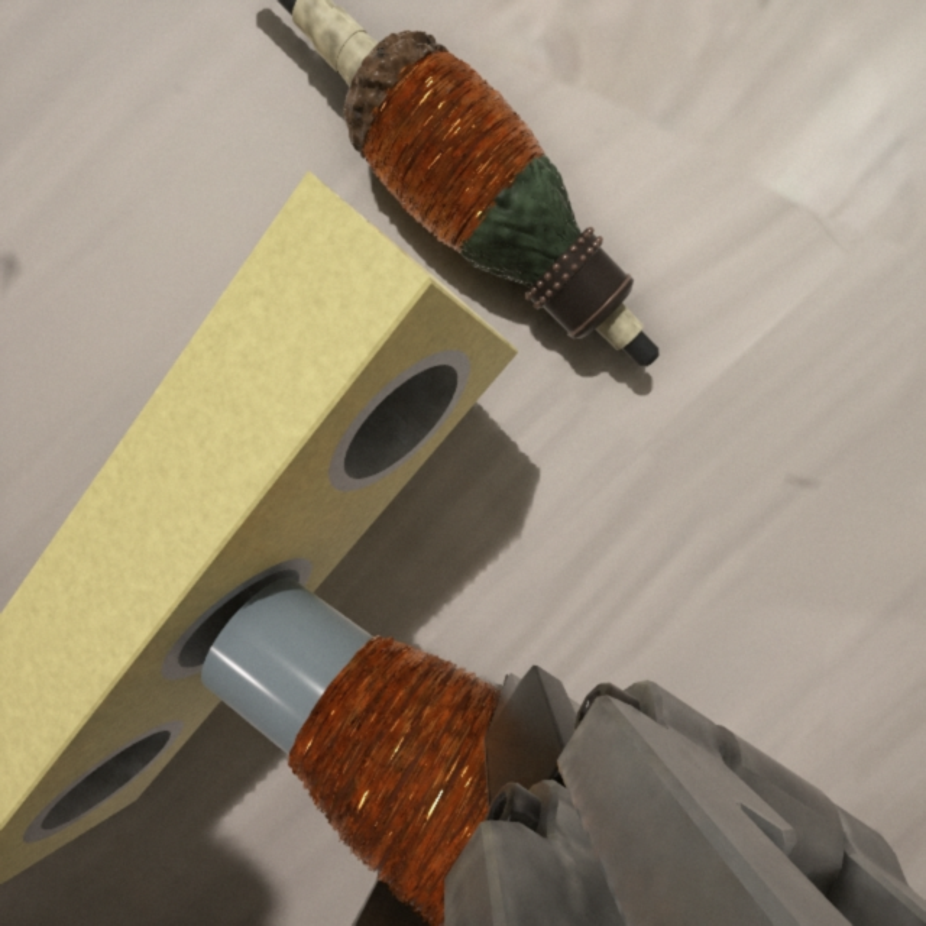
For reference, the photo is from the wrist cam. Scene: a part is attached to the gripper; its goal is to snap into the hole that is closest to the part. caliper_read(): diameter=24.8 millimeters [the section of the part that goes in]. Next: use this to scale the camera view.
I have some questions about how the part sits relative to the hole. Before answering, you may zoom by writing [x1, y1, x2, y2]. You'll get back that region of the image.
[40, 436, 530, 926]
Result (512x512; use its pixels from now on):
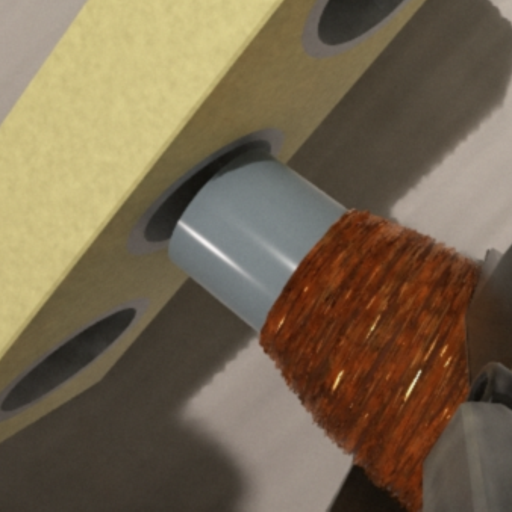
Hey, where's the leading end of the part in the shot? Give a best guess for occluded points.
(222, 204)
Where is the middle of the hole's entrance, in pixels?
(212, 190)
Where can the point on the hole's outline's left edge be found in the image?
(147, 241)
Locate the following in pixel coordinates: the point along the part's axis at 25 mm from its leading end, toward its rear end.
(326, 284)
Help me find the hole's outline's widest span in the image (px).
157 px
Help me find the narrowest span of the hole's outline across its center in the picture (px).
43 px
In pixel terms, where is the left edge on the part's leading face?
(171, 261)
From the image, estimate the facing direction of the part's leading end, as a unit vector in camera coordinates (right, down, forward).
[-0.83, -0.50, 0.24]
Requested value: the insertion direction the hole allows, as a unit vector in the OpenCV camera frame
[-0.69, -0.68, 0.25]
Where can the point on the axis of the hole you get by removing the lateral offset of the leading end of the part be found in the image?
(223, 204)
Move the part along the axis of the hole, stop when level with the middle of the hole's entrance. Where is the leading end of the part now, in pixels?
(210, 190)
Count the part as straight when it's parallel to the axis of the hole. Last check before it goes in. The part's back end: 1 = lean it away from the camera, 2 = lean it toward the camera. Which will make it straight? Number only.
1
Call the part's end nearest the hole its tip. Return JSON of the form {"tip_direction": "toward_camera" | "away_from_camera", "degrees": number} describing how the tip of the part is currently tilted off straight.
{"tip_direction": "away_from_camera", "degrees": 6}
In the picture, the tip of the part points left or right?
left
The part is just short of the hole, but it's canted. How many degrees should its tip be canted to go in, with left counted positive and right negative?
-12°
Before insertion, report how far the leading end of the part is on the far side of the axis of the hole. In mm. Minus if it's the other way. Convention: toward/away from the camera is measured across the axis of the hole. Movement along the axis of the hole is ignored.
-1
